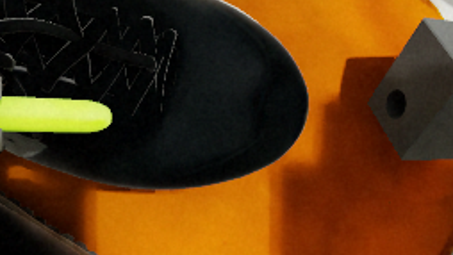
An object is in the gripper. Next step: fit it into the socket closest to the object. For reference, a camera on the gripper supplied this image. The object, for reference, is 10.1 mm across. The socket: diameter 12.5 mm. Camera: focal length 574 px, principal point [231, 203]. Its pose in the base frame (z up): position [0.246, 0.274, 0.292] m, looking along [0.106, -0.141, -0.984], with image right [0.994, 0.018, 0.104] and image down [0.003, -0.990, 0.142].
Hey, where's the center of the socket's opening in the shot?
[395, 104]
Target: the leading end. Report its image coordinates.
[107, 117]
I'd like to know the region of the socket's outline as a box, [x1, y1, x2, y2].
[385, 89, 406, 119]
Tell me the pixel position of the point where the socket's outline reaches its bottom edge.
[394, 119]
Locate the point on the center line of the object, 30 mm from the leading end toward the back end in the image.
[13, 113]
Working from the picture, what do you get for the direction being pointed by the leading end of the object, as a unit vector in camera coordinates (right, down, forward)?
[0.77, -0.06, 0.64]
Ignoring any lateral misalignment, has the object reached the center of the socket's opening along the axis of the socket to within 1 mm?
No
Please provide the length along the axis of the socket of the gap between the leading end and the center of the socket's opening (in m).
0.124 m
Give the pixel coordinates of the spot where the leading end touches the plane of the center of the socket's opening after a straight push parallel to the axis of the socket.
[406, 123]
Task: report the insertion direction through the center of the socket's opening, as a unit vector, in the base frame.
[0.94, 0.00, -0.33]
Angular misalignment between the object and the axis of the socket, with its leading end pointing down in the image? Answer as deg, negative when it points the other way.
1
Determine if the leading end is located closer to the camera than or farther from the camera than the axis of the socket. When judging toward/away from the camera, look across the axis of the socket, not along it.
Closer
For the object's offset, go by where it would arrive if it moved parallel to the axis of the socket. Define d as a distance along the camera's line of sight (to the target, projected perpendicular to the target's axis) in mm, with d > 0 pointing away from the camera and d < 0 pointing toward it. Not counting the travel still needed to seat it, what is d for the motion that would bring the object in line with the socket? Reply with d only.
7
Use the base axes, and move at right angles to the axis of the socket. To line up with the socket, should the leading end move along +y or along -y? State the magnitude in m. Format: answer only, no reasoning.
+y, 0.008 m
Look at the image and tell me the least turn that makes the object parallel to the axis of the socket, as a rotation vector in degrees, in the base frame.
[0, -15, 1]
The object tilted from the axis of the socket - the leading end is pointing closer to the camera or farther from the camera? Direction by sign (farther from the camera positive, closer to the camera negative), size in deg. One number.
15
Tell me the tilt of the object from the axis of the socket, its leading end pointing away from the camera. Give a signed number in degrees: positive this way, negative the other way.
15
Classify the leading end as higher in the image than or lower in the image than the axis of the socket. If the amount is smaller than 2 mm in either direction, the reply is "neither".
Lower
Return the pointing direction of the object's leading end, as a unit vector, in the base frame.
[0.83, -0.02, -0.56]
